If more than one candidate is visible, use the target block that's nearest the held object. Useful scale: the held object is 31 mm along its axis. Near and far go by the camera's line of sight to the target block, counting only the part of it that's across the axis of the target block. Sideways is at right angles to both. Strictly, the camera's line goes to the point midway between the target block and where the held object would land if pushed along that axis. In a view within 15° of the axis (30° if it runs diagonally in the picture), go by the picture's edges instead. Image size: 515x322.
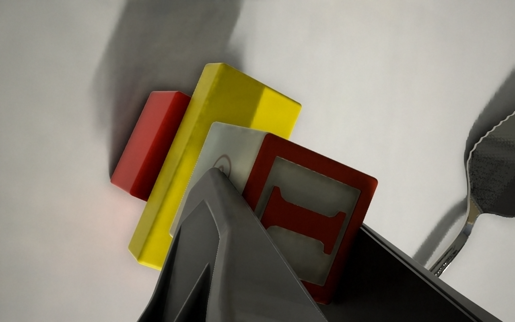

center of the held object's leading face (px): (241, 195)
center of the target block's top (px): (224, 180)
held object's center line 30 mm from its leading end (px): (299, 225)
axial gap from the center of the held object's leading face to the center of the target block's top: 19 mm
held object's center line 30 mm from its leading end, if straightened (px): (298, 222)
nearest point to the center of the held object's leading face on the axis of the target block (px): (251, 192)
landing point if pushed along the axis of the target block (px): (215, 183)
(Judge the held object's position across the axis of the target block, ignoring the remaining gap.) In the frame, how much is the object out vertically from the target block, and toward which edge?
2 mm, toward the bottom edge
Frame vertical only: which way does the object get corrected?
Toward the top
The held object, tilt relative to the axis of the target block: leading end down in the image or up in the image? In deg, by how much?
up, 1°
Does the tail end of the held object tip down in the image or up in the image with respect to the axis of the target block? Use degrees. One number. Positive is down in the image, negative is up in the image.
1
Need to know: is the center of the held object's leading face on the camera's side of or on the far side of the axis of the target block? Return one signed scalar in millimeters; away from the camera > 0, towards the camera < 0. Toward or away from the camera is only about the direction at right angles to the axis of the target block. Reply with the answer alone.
-2
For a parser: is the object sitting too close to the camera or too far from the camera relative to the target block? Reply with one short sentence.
It is too close to the camera.
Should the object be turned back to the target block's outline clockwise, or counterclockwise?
clockwise
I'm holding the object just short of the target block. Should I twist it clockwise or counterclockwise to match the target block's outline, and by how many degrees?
Clockwise, 2 degrees.
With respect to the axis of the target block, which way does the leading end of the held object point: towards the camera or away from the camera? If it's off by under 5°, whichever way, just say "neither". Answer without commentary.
neither
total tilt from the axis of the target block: 1°
